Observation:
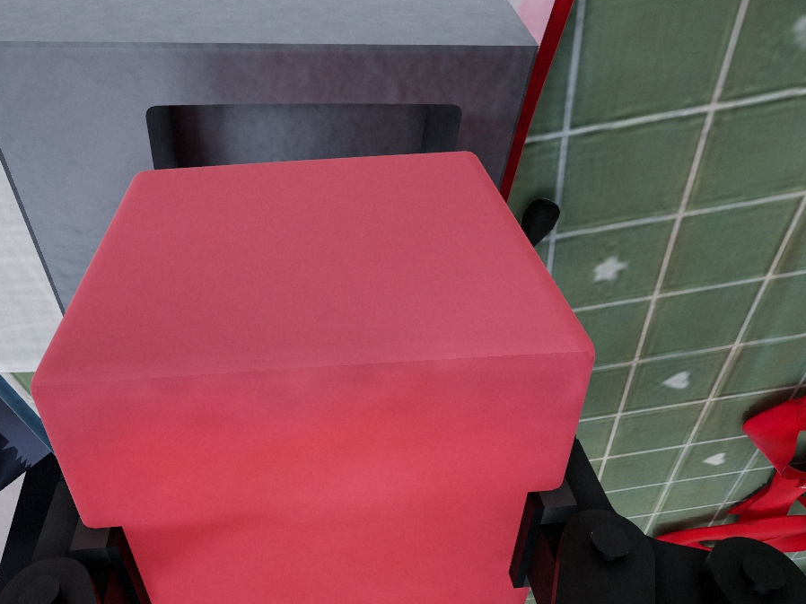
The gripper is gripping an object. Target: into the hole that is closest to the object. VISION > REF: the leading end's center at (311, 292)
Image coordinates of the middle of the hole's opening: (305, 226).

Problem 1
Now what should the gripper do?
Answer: Tilt the object's rear end 10° away from the camera, pivoting on its leading end. Twist it 3° clockwise, as seen from its rear end. Move the object 6.7 mm away from the camera. Then guide it straight in.
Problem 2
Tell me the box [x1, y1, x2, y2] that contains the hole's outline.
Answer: [138, 103, 464, 321]
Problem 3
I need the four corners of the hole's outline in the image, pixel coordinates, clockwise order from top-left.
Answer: (138, 103), (464, 103), (422, 313), (182, 321)
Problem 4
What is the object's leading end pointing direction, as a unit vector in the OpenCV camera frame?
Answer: [-0.09, -0.59, 0.80]
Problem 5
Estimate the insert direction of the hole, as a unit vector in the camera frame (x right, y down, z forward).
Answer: [-0.10, -0.72, 0.69]
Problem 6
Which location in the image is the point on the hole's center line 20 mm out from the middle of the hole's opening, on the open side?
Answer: (309, 275)
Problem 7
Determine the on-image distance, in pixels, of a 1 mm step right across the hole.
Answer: 3.5
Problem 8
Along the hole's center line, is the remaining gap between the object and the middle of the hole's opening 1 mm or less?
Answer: no
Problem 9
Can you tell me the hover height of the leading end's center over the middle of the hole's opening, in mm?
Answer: 33.1
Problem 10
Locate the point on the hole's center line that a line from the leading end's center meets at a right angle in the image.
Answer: (312, 311)
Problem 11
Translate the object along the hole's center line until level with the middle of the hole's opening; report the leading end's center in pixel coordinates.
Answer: (304, 207)
